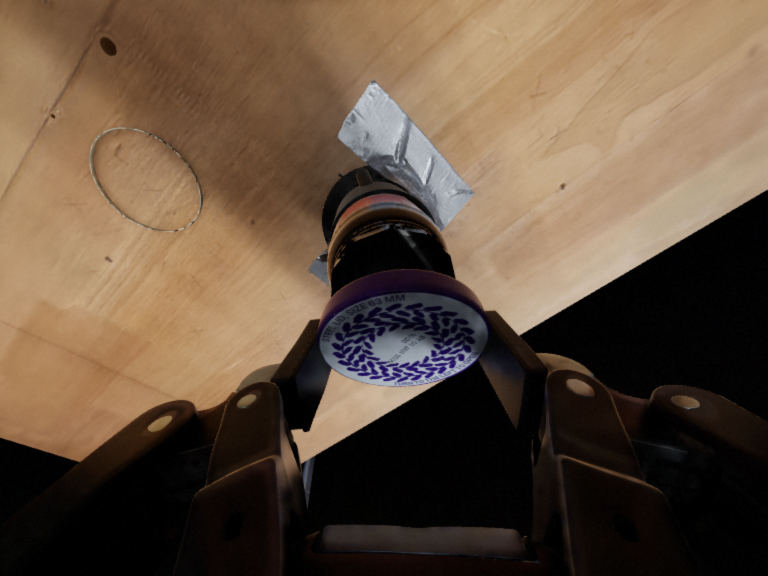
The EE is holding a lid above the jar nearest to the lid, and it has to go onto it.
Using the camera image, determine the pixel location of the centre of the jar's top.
(394, 291)
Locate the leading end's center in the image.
(401, 329)
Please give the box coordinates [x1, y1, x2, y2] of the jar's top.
[331, 229, 456, 339]
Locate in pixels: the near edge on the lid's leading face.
(382, 269)
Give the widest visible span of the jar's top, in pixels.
127
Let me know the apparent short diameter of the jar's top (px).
110
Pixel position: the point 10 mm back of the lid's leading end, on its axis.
(403, 350)
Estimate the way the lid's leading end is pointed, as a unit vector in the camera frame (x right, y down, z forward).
[-0.02, -0.69, 0.72]
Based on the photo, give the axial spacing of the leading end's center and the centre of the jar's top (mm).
18.6
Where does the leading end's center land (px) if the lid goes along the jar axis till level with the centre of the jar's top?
(395, 305)
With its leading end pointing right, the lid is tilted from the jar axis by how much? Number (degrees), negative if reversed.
7.1
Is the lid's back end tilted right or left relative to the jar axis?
left
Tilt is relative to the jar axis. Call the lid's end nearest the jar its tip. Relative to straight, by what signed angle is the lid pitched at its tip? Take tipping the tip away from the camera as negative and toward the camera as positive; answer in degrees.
+14.3°
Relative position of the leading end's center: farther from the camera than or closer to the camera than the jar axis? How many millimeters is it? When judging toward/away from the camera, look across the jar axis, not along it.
7.8 mm farther
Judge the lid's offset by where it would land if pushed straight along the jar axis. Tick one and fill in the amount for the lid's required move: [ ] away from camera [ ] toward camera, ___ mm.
Toward camera, 7.8 mm
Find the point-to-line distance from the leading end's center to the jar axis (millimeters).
7.9
